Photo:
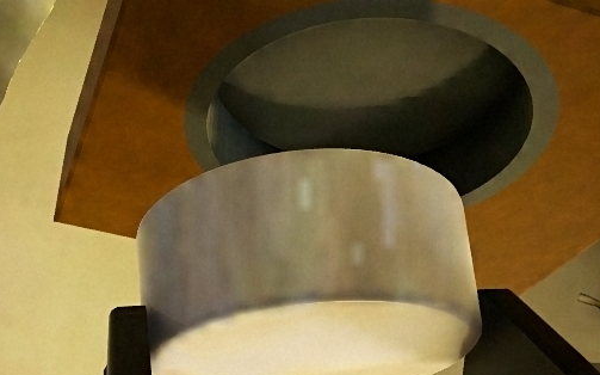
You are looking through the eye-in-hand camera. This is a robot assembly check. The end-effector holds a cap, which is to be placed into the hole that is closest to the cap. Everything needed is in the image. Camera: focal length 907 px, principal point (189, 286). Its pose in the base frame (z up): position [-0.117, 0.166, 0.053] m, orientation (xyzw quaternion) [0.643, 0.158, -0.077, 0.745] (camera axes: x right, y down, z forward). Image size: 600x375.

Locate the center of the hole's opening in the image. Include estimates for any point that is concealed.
(364, 133)

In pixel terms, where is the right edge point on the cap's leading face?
(459, 209)

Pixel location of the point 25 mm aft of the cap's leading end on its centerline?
(310, 351)

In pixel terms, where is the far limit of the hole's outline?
(360, 218)

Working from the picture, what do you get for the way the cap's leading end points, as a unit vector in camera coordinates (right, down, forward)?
[-0.06, -0.92, 0.38]

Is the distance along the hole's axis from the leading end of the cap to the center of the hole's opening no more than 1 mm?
No

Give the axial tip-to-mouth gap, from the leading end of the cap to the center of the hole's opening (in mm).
24.8 mm

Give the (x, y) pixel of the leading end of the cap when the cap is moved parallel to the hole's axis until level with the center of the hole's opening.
(298, 124)

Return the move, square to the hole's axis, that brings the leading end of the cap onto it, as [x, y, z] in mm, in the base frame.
[13.4, 0.8, -3.1]

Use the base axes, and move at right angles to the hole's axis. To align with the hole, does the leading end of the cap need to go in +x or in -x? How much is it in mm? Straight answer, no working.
+x, 13.4 mm

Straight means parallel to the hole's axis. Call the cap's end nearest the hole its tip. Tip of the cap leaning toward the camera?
Yes

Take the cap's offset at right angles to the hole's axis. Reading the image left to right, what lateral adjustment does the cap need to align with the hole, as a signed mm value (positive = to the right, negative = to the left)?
+13.4 mm

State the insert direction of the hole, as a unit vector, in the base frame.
[-0.15, -0.59, -0.79]

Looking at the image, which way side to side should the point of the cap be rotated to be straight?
Right

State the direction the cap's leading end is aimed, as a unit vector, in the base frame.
[-0.30, -0.53, -0.80]

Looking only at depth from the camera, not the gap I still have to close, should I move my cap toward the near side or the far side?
Toward the far side.

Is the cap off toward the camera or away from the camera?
toward the camera
